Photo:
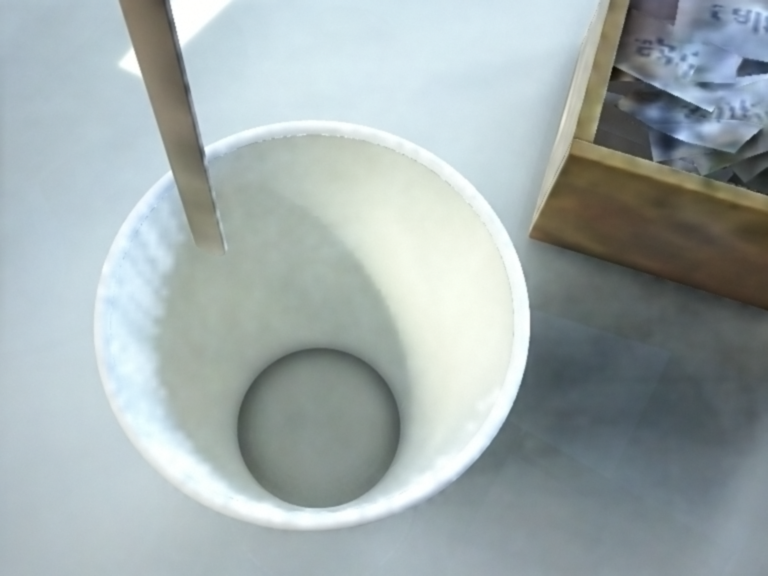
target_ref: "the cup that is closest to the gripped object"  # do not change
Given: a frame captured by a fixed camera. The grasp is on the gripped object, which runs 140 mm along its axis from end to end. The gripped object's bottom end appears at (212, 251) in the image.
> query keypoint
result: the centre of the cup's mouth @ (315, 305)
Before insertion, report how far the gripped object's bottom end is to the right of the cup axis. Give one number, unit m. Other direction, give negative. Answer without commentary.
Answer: -0.018
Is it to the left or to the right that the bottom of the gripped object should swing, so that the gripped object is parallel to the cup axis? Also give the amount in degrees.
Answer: 0°
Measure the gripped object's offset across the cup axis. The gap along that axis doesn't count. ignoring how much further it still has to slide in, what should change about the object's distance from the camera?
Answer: make it closer
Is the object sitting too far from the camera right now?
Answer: Yes
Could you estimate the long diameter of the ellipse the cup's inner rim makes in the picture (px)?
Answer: 411 px
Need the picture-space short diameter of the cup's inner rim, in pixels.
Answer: 384 px
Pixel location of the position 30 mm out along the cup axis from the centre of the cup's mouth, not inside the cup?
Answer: (313, 244)
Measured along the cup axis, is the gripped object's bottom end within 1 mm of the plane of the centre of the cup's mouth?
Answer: No
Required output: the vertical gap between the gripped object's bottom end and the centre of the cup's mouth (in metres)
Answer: 0.006 m
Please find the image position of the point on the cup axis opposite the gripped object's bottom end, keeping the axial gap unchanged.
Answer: (314, 294)
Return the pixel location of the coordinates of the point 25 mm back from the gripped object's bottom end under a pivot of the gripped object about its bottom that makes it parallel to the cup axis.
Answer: (195, 192)
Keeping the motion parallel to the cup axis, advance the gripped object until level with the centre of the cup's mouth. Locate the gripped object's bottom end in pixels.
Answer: (216, 264)
